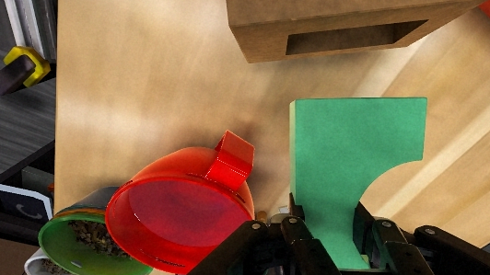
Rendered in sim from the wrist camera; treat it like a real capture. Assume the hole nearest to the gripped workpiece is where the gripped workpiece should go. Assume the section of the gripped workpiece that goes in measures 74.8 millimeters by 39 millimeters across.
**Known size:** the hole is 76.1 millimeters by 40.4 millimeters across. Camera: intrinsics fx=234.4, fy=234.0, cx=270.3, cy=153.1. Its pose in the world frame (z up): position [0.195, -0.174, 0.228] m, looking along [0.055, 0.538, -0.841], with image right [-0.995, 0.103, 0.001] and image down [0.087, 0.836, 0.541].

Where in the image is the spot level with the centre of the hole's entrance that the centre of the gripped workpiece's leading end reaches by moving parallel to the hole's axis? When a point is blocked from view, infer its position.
(347, 39)
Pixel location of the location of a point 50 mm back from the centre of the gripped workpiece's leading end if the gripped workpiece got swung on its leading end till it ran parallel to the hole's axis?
(353, 175)
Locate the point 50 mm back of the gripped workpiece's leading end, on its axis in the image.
(347, 175)
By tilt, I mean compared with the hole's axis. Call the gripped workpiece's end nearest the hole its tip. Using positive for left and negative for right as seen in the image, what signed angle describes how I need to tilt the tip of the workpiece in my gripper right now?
5°
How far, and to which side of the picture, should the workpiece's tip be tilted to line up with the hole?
5° to the left
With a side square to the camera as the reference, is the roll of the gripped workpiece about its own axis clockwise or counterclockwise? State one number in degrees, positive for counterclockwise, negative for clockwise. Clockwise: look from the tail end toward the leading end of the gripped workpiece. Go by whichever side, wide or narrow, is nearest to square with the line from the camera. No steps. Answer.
-19
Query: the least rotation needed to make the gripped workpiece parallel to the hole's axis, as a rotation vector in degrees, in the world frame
[1, -2, 4]
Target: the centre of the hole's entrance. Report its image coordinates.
(347, 39)
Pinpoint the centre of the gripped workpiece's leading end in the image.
(350, 99)
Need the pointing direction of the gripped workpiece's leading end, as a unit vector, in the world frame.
[-0.08, -0.91, -0.40]
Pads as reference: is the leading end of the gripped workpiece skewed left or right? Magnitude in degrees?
Left, 2 degrees
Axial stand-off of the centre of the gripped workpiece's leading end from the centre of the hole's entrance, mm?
36.8 mm
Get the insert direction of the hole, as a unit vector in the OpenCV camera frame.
[-0.09, -0.99, -0.13]
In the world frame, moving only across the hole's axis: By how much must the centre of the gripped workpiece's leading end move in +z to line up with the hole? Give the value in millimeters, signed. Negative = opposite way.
-1.6
